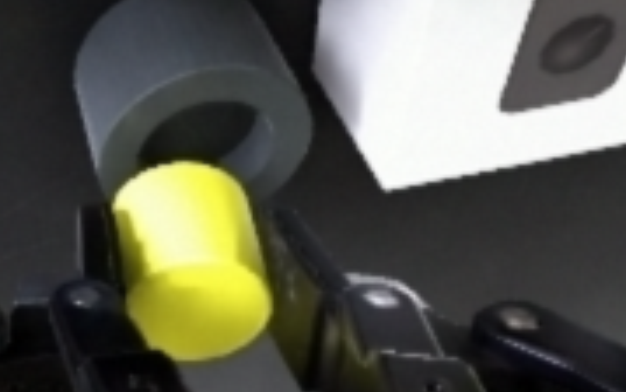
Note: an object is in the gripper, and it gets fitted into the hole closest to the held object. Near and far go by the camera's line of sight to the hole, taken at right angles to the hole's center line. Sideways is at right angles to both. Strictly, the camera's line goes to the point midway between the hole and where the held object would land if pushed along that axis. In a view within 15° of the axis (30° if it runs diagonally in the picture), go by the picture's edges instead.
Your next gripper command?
Tilt the object's tail end 5 degrees right and 8 degrees farther from the camera, pivoting on its leading end. Shift the object 10.2 mm right and 4.4 mm closer to the camera. Then guide it straight in.
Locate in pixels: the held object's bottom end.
(178, 215)
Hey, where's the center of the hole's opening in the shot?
(205, 155)
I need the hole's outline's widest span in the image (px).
142 px
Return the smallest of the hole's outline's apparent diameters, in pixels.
96 px
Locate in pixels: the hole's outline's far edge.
(219, 197)
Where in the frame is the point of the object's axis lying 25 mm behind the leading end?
(193, 299)
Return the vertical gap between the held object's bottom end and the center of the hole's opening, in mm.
10.6 mm
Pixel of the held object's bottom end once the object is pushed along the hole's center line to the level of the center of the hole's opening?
(167, 182)
